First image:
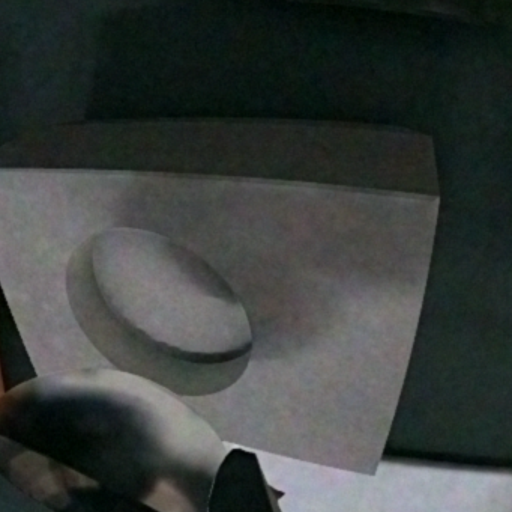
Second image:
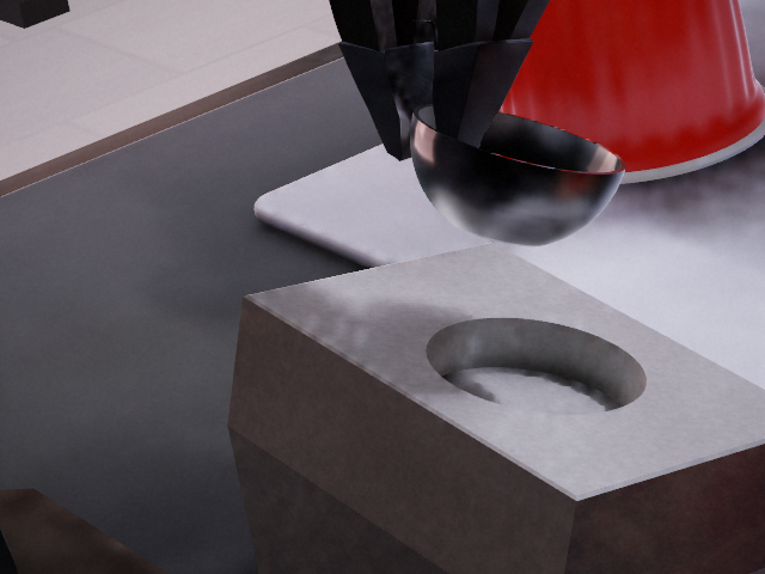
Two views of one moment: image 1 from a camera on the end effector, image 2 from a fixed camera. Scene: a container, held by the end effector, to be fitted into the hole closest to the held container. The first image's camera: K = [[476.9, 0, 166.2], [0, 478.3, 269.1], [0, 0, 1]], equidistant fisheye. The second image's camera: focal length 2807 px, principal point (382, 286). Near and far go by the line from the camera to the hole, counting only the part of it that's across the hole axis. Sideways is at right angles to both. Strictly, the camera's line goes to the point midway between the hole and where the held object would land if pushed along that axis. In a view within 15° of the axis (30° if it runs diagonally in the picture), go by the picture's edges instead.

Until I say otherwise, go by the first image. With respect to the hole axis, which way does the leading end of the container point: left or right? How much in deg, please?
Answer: 6.4° left
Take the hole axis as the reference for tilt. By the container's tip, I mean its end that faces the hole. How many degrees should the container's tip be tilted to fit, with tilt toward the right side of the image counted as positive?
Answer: 6.4°
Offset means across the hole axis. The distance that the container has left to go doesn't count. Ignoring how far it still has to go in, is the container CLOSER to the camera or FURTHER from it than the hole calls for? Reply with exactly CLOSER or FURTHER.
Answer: CLOSER
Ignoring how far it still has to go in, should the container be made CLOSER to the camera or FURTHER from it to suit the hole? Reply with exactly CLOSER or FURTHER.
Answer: FURTHER
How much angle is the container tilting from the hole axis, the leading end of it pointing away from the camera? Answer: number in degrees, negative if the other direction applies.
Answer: -7.7
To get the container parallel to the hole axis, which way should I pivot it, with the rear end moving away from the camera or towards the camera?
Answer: towards
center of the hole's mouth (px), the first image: (151, 321)
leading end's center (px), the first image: (146, 409)
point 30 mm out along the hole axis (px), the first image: (85, 406)
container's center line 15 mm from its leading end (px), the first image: (111, 477)
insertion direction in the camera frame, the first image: [0.44, -0.53, 0.72]
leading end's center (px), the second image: (495, 228)
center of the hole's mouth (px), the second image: (536, 364)
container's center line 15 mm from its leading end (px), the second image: (511, 168)
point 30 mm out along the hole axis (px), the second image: (555, 247)
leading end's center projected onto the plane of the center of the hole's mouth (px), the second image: (477, 342)
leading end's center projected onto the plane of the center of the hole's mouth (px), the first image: (206, 316)
